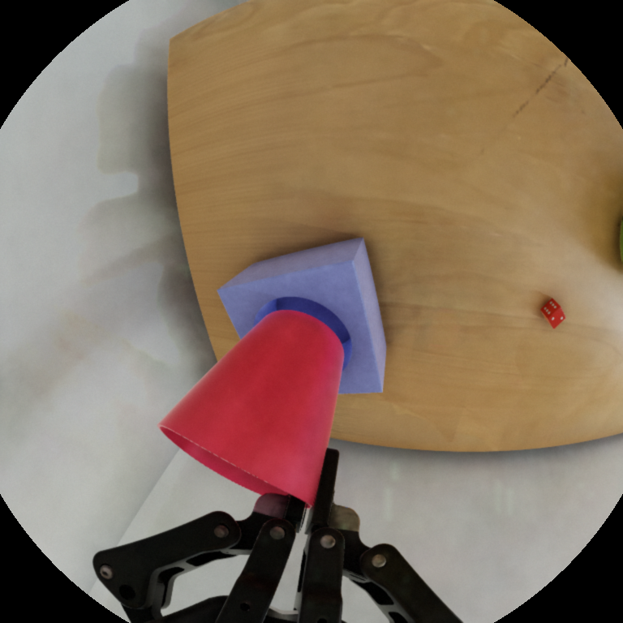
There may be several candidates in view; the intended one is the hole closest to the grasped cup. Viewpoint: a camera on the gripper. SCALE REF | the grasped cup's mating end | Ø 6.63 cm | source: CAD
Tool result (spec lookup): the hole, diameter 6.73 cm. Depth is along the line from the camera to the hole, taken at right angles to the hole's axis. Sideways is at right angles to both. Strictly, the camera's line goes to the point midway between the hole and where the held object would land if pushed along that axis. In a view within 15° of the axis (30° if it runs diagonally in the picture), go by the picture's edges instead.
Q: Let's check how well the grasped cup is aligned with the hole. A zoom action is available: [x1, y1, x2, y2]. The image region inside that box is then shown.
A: [180, 290, 460, 570]
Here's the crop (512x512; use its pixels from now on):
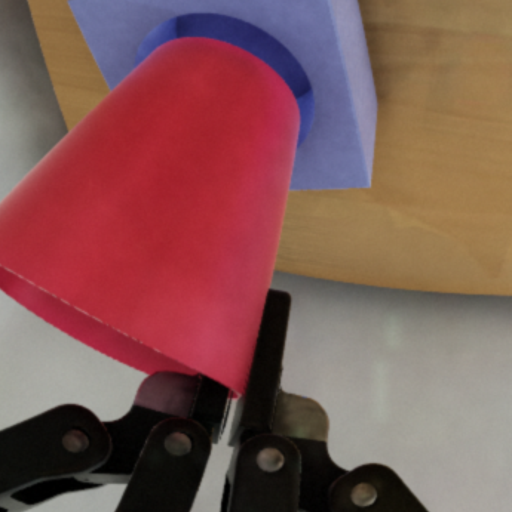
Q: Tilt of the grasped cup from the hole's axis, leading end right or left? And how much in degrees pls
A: 0°
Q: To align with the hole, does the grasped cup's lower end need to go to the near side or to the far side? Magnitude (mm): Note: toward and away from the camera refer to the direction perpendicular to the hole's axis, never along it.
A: far side, 3.5 mm
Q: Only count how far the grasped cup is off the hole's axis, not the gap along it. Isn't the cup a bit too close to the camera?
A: Yes
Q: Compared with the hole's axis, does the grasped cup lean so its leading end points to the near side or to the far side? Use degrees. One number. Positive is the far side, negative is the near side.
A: -8
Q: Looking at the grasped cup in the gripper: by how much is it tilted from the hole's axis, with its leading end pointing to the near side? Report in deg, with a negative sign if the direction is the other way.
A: +8
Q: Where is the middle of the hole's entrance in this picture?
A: [219, 98]
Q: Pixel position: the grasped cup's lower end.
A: [218, 103]
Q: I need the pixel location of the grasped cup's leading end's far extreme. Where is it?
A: [197, 143]
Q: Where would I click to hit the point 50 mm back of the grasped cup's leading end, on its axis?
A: [152, 227]
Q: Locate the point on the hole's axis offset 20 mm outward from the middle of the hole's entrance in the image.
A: [199, 135]
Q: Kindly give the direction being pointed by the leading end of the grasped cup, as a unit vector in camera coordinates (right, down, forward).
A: [0.33, -0.60, 0.73]
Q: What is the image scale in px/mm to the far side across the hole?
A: 2.1
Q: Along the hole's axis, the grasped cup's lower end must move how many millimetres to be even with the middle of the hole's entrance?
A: 6.3 mm
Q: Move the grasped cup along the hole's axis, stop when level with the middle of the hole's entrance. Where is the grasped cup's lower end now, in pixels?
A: [224, 92]
